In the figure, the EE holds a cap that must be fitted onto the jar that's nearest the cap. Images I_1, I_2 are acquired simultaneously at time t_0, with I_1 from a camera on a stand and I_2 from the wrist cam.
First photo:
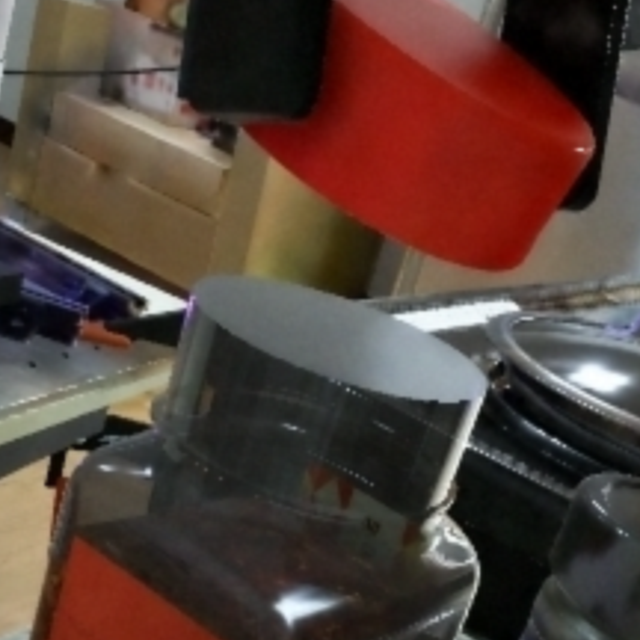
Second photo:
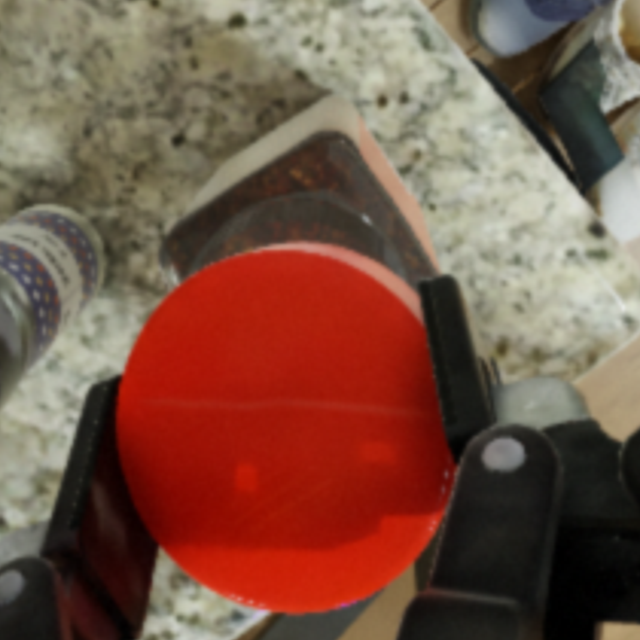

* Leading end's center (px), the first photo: [371, 165]
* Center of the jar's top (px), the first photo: [343, 333]
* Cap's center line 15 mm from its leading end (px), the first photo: [421, 78]
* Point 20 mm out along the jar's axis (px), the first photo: [381, 215]
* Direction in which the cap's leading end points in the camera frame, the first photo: [-0.52, 0.70, 0.49]
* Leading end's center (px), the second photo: [304, 400]
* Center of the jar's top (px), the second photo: [293, 339]
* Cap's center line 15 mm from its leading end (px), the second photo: [286, 418]
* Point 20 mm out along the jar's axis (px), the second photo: [287, 378]
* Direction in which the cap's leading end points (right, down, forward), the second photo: [0.21, 0.11, 0.97]
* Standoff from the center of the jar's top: 26.7 mm
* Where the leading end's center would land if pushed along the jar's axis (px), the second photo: [311, 344]
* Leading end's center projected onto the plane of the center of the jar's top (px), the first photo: [321, 327]
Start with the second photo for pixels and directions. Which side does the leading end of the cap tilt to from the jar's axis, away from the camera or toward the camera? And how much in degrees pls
11.7 degrees away
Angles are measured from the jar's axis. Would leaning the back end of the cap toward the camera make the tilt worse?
Yes
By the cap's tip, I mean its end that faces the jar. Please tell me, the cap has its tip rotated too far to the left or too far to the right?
Too far to the right.
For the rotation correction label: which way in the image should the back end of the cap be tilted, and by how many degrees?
Right, 10.2°
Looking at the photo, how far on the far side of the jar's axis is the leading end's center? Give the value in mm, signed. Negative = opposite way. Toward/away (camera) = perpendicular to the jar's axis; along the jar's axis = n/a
0.6
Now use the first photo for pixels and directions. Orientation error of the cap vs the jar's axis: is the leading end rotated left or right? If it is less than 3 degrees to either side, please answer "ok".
Left
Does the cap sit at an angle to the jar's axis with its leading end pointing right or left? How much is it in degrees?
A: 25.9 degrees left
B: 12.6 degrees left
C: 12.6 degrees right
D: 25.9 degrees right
B
